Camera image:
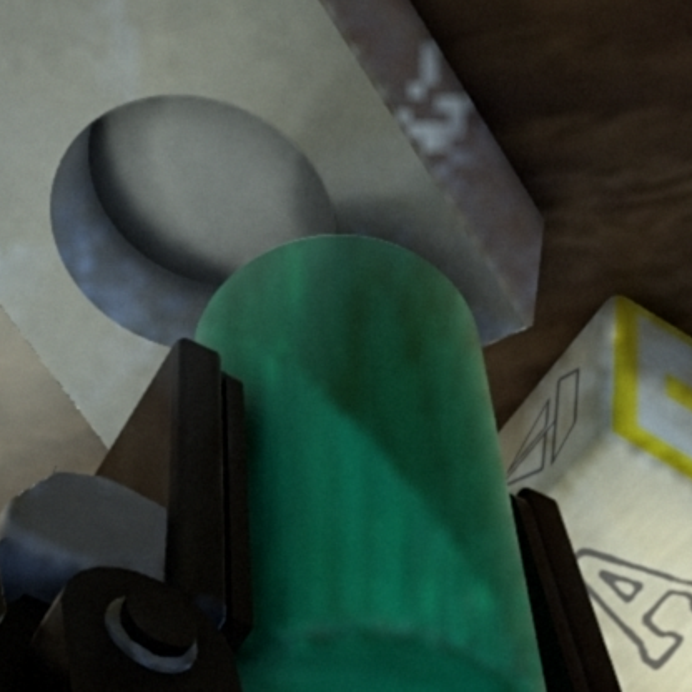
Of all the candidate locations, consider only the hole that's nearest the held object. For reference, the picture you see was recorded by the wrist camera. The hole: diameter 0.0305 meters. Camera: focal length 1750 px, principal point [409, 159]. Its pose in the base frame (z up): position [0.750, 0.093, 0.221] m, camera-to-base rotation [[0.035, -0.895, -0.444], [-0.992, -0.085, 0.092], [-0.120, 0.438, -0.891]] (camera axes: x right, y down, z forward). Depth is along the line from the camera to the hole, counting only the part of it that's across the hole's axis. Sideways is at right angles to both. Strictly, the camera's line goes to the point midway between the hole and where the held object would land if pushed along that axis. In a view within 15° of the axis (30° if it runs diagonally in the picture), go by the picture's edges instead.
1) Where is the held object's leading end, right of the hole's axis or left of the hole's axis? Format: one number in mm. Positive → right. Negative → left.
+18.7
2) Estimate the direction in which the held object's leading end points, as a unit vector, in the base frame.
[-0.03, 0.18, -0.98]
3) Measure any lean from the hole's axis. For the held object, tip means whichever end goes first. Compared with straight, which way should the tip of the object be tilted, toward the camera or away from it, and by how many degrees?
Toward the camera, 5°
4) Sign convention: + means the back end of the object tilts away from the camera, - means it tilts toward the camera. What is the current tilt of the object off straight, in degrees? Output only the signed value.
-5
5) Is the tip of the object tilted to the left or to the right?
The tip is tilted to the left.
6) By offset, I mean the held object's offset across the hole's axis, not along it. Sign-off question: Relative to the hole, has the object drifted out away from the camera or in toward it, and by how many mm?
Out away from the camera, 3.7 mm
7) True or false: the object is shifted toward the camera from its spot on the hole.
False
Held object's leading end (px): [336, 357]
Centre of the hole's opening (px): [192, 228]
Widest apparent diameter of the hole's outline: 293 px
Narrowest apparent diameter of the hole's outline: 249 px
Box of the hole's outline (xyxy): [50, 94, 336, 352]
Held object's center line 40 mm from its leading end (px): [347, 614]
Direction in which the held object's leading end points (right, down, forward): [-0.06, -0.42, 0.91]
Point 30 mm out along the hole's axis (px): [114, 386]
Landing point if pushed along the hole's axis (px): [348, 319]
